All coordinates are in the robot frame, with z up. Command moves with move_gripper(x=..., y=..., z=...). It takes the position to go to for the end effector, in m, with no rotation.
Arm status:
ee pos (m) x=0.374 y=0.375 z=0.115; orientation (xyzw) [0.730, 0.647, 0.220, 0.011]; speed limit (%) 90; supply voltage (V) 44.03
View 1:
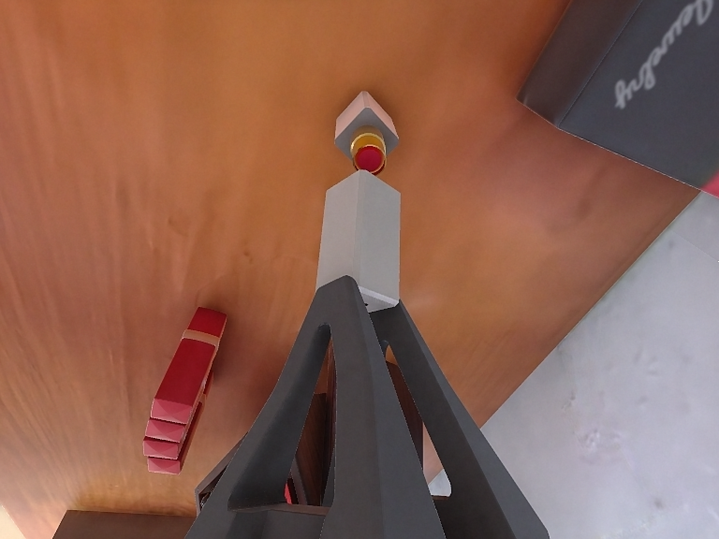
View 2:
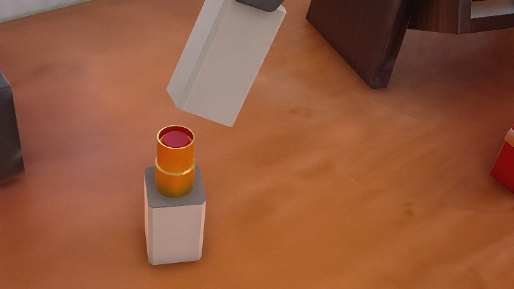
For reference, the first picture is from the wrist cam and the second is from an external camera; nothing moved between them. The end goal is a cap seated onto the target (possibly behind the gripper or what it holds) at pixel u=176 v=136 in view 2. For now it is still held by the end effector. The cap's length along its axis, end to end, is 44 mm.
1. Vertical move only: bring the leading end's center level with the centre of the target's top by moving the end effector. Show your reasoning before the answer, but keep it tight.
Now at x=0.374 y=0.375 z=0.115
Move by x=0.000 y=0.000 z=-0.009
x: 0.374 + 0.000 = 0.374
y: 0.375 + 0.000 = 0.375
z: 0.115 - 0.009 = 0.106
Answer: move_gripper(x=0.374, y=0.375, z=0.106)
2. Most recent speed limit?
90%
